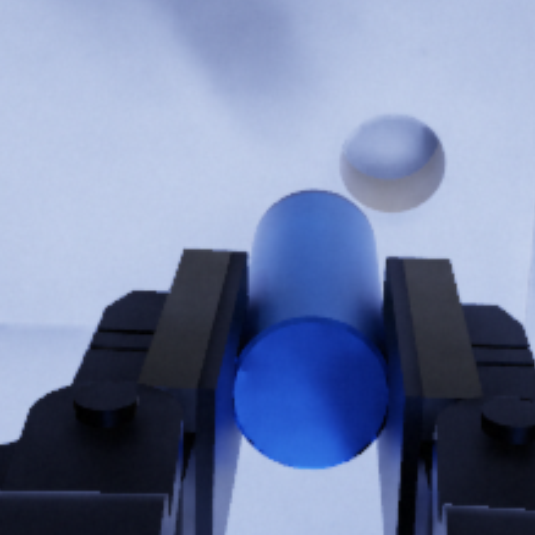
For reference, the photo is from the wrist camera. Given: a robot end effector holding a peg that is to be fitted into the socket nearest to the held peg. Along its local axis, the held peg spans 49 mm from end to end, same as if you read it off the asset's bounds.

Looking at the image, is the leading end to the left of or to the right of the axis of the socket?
left

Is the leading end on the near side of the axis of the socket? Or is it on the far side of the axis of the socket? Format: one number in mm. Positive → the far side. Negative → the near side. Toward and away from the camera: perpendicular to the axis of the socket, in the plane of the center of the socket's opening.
-6.8

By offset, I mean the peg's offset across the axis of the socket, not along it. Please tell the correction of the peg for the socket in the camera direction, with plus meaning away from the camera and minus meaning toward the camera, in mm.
+6.8 mm

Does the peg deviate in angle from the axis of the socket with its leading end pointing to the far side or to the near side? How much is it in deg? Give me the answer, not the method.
8.4 deg to the far side

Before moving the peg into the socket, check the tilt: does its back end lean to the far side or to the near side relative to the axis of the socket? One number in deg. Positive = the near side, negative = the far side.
+8.4

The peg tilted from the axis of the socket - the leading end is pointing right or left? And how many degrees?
0.4 deg left
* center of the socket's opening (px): (392, 164)
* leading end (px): (314, 247)
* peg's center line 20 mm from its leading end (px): (312, 298)
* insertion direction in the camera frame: [0.00, -0.37, 0.93]
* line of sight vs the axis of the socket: 22.5 deg
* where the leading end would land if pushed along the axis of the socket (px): (317, 128)
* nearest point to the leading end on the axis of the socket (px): (405, 290)
